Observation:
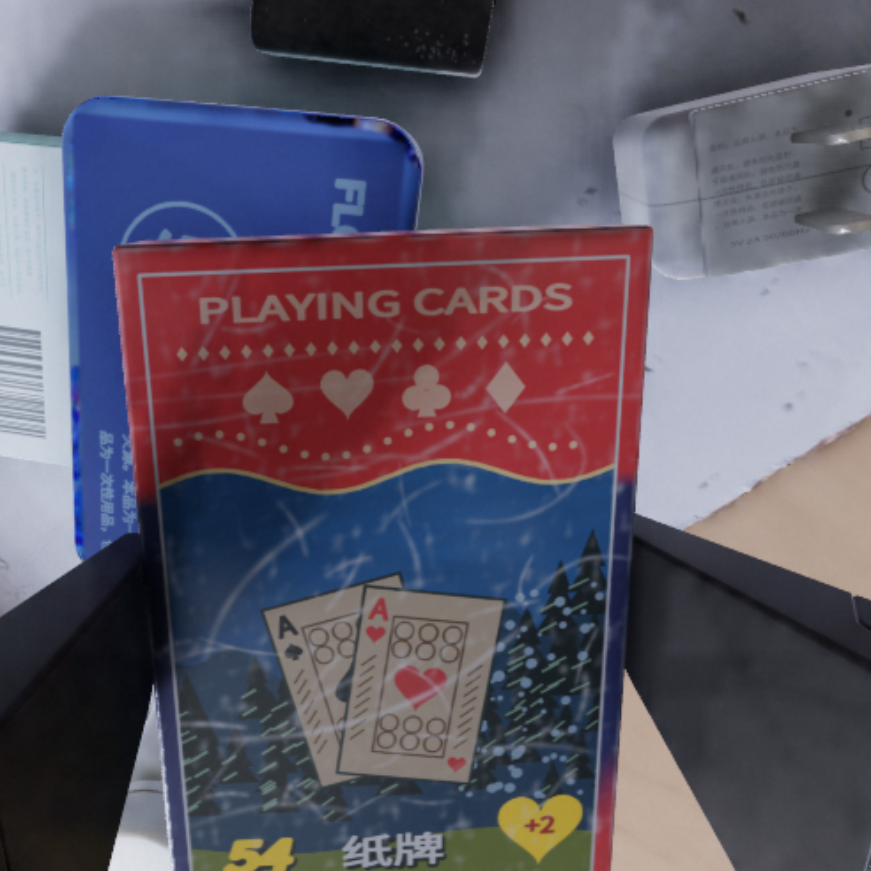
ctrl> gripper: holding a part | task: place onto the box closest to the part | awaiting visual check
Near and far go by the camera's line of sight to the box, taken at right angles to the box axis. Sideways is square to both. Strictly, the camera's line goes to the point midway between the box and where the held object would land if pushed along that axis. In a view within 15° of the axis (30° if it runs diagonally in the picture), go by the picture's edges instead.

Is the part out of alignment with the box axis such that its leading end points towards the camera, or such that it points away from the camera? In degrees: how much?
away, 10.9°
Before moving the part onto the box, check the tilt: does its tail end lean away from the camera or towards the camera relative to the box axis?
towards
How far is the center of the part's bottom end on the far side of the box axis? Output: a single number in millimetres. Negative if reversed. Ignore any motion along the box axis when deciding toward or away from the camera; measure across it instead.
0
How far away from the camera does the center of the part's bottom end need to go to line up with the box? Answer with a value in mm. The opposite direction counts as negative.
0
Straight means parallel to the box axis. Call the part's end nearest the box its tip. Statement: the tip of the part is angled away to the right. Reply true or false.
false
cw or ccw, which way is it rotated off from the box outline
ccw
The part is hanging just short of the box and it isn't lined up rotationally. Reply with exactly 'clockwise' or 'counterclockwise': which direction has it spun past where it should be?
counterclockwise
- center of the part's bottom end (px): (372, 548)
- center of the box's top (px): (224, 385)
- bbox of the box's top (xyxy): [55, 90, 428, 632]
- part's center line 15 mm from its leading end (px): (386, 597)
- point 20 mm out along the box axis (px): (187, 425)
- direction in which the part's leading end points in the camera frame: [-0.04, -0.25, 0.97]
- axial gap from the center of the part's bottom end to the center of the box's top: 27 mm
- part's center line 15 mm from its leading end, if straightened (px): (359, 606)
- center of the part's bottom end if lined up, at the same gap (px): (171, 441)
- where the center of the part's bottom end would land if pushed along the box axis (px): (389, 473)
